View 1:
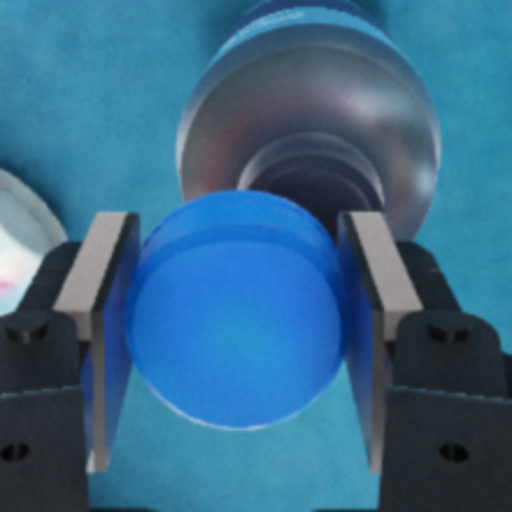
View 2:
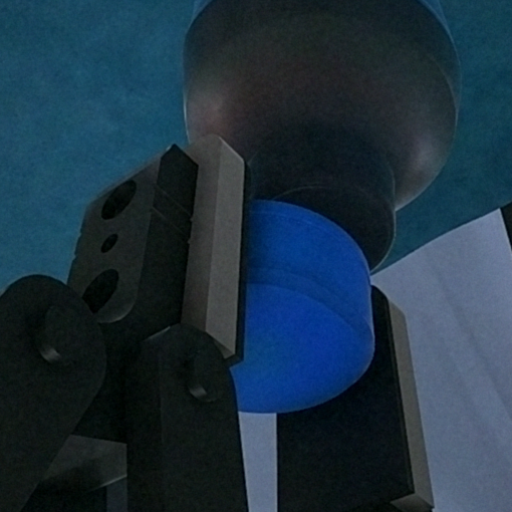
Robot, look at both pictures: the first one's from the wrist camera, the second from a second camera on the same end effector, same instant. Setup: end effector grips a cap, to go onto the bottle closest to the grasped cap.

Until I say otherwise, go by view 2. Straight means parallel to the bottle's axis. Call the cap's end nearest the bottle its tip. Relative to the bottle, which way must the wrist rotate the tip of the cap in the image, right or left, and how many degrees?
Right, 2 degrees

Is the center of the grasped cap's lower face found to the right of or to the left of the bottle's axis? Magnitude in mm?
Left, 9.3 mm

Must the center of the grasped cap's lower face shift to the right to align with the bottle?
Yes

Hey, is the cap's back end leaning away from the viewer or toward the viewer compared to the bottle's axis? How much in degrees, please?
Away, 3°

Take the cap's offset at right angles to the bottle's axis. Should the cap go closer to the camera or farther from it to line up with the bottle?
Farther

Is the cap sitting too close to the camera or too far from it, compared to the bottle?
Too close
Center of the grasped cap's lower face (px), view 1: x=238, y=284
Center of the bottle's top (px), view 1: x=311, y=230
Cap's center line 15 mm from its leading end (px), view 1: x=239, y=331
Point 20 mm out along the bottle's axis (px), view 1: x=316, y=279
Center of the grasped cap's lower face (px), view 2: x=262, y=276
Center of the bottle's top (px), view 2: x=318, y=238
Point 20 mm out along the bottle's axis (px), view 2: x=320, y=324
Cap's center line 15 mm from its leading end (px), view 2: x=261, y=356
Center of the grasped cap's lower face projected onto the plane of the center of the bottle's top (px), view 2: x=265, y=200
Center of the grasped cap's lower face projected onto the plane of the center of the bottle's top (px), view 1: x=243, y=240
